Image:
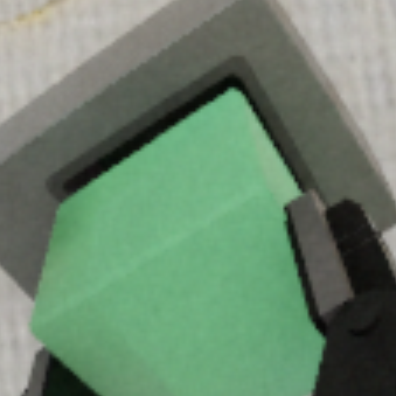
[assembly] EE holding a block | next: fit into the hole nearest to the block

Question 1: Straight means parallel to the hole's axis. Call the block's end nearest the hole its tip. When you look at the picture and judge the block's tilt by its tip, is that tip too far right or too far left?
The tip is too far left.
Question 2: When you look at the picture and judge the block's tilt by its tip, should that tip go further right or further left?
The tip should go further right.
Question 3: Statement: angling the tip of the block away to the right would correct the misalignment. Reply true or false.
true
